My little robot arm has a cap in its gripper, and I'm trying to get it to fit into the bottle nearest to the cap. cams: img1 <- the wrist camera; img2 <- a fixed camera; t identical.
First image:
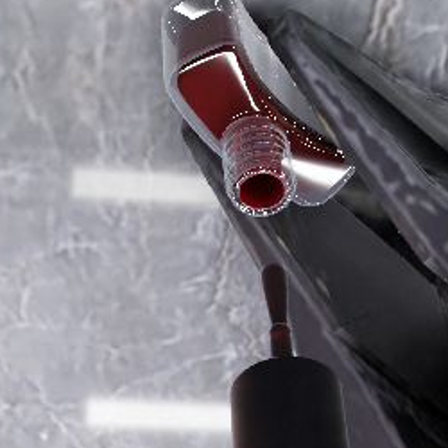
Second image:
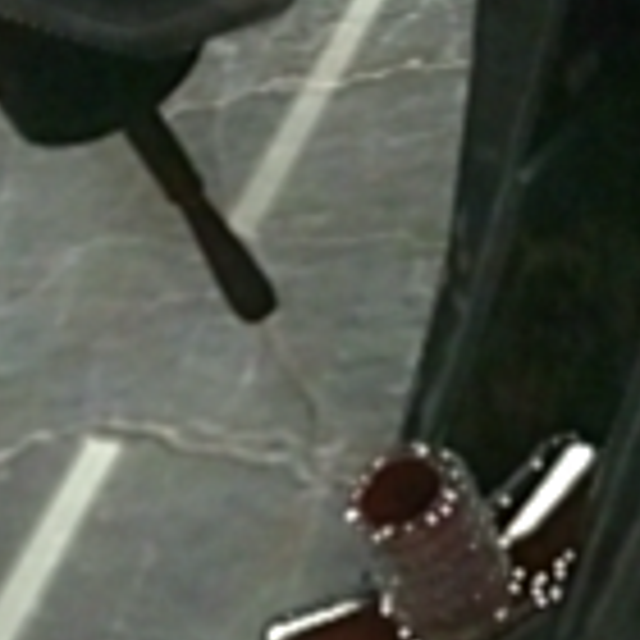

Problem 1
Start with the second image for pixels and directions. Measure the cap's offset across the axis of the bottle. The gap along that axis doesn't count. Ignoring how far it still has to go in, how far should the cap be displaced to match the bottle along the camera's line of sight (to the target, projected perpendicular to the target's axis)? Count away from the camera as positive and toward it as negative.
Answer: -2.2 mm
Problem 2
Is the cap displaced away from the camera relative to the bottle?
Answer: Yes
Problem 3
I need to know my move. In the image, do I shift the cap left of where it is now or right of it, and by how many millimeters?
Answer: Right of it, 2.6 mm
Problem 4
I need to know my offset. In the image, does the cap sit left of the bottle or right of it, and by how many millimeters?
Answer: Left of it, 2.6 mm
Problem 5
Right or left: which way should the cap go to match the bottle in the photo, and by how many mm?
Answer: Right, 2.6 mm
